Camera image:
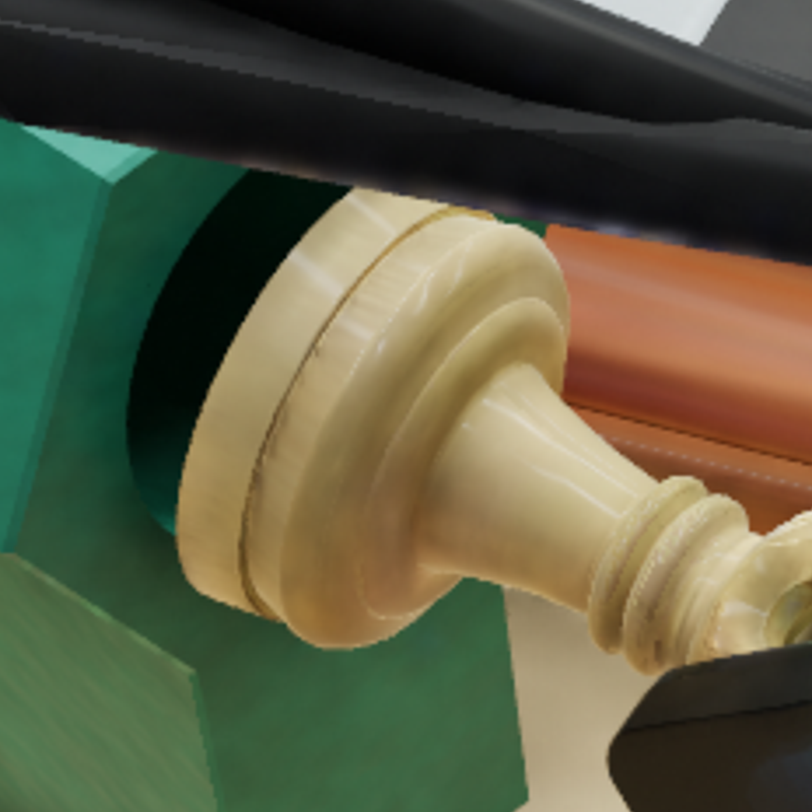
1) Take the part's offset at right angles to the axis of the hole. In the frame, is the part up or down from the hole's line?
It's down from the line in the frame.
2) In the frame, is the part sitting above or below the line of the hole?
Below
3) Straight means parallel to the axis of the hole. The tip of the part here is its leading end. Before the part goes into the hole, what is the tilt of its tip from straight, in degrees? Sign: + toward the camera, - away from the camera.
+12°
